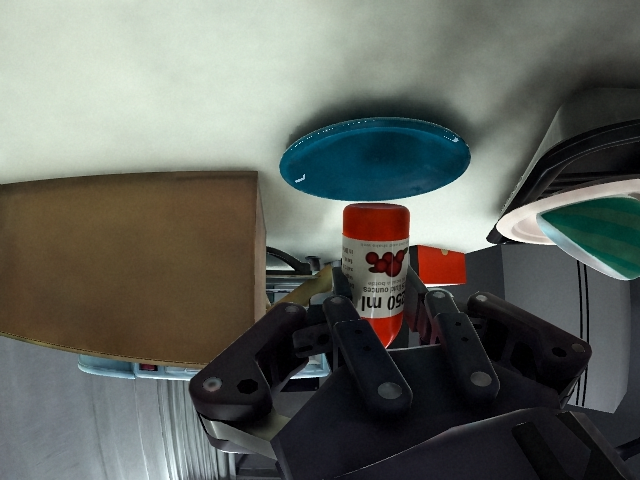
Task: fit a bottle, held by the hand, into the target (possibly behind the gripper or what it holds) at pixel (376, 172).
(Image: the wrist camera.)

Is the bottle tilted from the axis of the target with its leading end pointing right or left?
Right

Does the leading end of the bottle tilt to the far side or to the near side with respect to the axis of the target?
Near side

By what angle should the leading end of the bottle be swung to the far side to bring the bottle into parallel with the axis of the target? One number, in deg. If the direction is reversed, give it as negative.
23.0

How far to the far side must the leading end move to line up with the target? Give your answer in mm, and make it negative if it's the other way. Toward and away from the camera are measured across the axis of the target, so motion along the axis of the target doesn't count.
0.4
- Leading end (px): (376, 205)
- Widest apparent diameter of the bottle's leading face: 63 px
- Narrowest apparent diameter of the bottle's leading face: 7 px
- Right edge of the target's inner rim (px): (459, 168)
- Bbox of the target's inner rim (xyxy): [289, 128, 461, 199]
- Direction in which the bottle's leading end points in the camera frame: [0.00, -0.98, -0.22]
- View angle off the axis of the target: 67.0 degrees

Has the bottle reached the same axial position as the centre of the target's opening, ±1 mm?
No
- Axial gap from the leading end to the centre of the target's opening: 17.5 mm
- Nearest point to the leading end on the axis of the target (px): (378, 205)
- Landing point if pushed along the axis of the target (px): (374, 172)
